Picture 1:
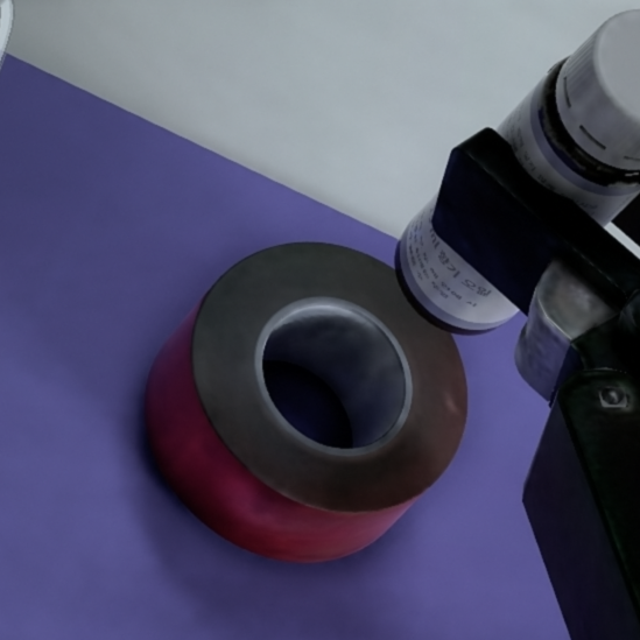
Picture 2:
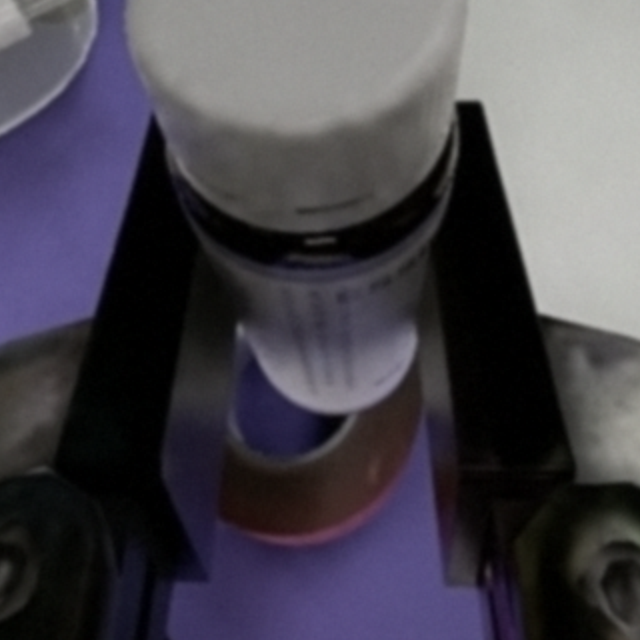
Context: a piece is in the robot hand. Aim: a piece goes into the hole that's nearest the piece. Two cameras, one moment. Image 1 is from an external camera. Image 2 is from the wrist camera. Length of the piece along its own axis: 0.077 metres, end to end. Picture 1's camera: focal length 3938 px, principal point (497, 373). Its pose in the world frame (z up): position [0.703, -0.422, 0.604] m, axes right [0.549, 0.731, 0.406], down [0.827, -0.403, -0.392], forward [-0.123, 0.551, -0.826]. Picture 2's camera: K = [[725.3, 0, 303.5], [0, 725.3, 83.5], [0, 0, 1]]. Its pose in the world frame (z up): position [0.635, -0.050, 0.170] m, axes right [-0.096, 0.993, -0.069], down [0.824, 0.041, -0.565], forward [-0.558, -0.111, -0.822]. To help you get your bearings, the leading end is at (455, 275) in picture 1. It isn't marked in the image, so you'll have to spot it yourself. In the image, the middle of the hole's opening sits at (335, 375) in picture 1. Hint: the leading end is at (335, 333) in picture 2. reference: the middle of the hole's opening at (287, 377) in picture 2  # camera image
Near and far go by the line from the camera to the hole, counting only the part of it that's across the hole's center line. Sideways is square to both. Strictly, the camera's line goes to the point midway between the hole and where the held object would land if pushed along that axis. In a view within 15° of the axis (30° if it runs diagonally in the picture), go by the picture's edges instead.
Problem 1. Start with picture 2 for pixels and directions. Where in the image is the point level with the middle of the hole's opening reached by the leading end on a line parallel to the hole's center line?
(341, 383)
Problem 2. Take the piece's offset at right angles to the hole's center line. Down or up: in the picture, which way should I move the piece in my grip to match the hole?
up
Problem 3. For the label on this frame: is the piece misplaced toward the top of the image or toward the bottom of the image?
Bottom
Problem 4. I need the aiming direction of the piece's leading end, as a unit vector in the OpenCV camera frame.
[0.07, 0.56, 0.82]
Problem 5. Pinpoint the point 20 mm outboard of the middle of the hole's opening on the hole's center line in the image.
(276, 349)
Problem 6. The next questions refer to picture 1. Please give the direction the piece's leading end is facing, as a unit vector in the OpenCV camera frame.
[-0.41, 0.39, 0.83]
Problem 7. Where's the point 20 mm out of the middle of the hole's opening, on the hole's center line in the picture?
(379, 329)
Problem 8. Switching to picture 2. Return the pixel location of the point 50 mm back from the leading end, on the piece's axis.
(316, 180)
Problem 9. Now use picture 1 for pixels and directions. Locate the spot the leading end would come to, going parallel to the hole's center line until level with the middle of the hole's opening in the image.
(379, 353)
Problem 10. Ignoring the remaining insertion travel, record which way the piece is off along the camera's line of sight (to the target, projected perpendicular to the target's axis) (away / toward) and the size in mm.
Away, 9.7 mm
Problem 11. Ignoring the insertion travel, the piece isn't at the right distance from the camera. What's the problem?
It's too far from the camera.
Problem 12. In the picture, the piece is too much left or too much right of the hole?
Too much right
